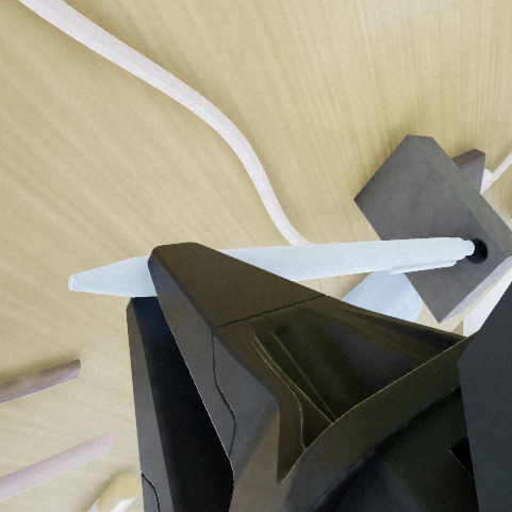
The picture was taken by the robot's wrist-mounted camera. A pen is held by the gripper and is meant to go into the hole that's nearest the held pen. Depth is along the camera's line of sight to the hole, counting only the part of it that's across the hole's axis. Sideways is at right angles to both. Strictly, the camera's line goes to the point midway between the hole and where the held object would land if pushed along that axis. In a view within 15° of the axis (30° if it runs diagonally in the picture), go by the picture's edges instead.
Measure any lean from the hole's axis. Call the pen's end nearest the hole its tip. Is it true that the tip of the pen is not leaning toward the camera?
No
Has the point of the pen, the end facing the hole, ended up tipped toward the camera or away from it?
Toward the camera
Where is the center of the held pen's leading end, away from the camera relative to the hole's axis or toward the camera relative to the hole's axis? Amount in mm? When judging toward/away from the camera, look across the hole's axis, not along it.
away, 2.3 mm
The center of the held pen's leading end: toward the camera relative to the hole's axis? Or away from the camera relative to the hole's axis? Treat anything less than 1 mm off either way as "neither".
away
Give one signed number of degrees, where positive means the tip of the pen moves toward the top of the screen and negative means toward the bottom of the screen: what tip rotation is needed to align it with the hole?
6
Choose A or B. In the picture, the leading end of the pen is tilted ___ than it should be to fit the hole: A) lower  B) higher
A
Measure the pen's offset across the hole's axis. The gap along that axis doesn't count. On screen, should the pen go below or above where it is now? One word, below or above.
below
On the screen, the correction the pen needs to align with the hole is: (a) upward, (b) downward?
(b) downward
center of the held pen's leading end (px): (468,247)
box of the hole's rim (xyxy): [464, 238, 487, 264]
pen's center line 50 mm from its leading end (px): (392,254)
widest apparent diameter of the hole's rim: 27 px
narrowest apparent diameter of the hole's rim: 22 px
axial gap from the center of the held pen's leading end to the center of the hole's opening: 1.5 mm
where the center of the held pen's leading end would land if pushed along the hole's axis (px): (469,247)
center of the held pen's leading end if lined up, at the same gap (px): (474,251)
